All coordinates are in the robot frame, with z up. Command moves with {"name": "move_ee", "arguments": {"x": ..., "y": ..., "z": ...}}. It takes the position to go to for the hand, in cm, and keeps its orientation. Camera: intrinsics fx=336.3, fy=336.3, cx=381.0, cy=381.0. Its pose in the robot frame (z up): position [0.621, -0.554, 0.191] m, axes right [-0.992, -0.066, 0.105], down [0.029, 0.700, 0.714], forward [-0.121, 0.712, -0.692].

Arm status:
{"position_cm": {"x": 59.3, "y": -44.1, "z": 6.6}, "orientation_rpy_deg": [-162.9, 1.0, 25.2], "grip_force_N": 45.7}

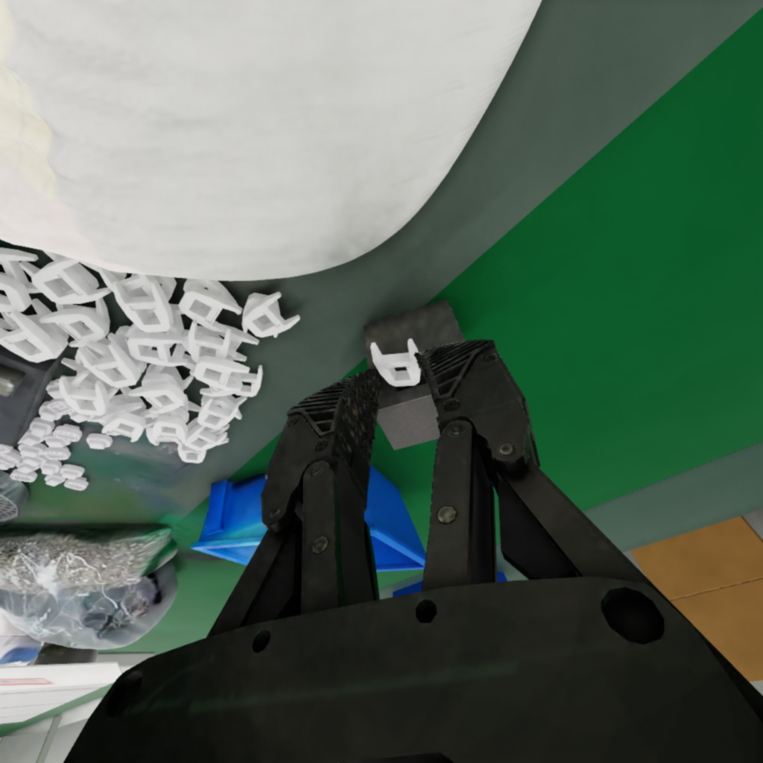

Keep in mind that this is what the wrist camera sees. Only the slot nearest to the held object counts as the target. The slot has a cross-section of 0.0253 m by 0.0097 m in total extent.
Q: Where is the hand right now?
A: {"x": 59.3, "y": -44.1, "z": 6.6}
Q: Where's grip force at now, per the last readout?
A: 45.7 N
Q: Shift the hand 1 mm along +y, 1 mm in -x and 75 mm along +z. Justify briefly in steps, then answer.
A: Now at {"x": 59.3, "y": -44.1, "z": 6.6}
Move by {"x": -0.1, "y": 0.1, "z": 7.5}
x: 59.3 - 0.1 = 59.2
y: -44.1 + 0.1 = -44.0
z: 6.6 + 7.5 = 14.1
Answer: {"name": "move_ee", "arguments": {"x": 59.2, "y": -44.0, "z": 14.1}}
